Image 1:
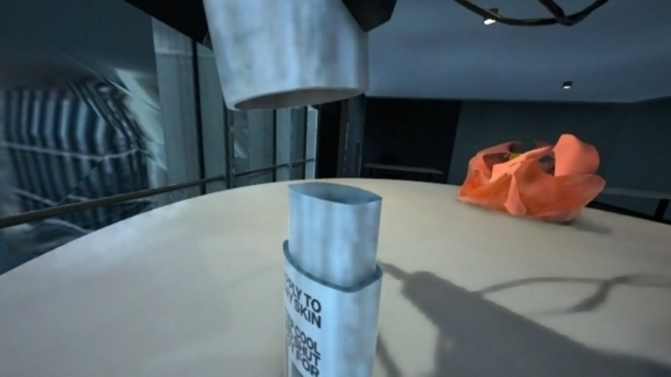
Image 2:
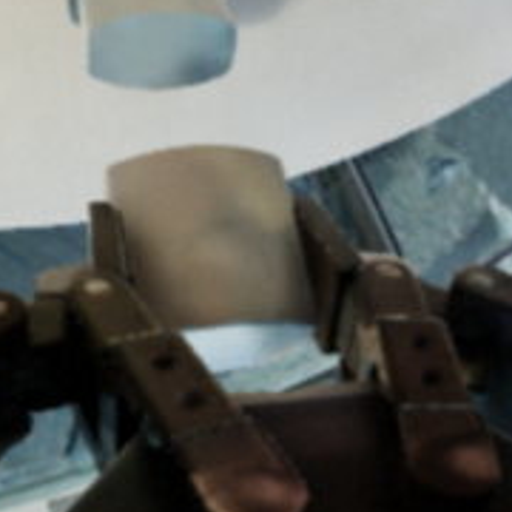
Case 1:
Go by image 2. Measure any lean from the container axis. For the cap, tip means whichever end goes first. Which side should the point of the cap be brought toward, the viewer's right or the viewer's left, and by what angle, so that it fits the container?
The viewer's left, 4°
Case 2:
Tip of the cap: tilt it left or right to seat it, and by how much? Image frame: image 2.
Left by 4°
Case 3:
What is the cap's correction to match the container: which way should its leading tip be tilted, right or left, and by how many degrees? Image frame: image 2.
Left, 4 degrees
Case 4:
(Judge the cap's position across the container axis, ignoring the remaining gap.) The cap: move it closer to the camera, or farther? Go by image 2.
Closer
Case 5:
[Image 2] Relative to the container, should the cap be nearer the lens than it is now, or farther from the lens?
Nearer
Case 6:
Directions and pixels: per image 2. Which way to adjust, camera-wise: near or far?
Near.
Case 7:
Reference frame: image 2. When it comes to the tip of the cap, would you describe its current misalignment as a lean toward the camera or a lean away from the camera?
Toward
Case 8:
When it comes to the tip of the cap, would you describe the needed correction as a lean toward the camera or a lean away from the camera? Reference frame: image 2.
Away
